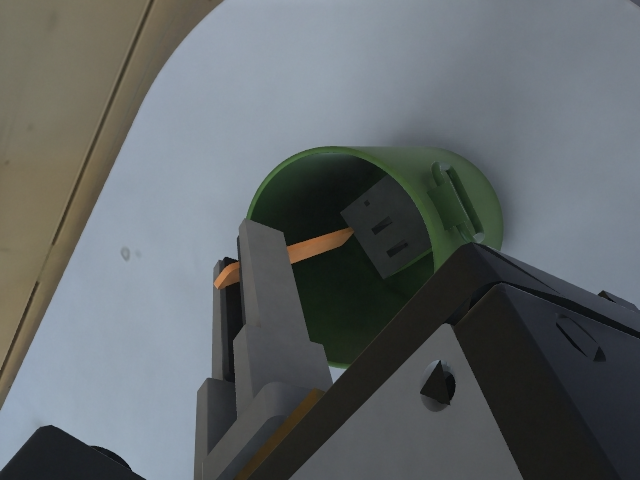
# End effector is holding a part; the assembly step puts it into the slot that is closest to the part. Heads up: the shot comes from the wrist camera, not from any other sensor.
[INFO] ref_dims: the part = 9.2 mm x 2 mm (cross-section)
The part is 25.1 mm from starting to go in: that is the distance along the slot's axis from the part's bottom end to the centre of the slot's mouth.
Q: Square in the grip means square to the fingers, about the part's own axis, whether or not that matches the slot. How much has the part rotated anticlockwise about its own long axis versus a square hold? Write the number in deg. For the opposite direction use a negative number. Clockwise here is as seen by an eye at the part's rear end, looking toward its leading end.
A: -4
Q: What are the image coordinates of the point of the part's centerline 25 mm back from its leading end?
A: (313, 247)
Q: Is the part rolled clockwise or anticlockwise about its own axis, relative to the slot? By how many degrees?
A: 10 deg anticlockwise
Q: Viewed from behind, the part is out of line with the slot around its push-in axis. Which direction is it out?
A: Counterclockwise
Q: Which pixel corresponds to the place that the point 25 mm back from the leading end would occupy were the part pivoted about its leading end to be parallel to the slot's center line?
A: (314, 246)
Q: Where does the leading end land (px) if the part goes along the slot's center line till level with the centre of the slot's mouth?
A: (374, 227)
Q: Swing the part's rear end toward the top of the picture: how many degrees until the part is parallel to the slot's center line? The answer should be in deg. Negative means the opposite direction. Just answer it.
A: 1
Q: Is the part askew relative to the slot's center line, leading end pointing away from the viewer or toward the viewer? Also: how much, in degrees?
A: 1 deg toward
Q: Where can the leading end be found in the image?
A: (347, 235)
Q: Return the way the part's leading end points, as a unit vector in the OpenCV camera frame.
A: [0.53, -0.17, 0.83]
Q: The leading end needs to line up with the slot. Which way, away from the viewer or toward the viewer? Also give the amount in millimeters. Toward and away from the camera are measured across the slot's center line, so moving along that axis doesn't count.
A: 3.7 mm toward
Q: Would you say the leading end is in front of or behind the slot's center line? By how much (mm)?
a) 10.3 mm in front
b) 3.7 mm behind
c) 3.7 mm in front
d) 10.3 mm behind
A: b
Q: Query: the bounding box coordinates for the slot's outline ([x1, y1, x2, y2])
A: [371, 215, 392, 235]
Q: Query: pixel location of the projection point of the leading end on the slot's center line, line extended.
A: (355, 234)
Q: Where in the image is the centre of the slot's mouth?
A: (381, 225)
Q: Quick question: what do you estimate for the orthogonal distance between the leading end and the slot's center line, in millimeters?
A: 3.7
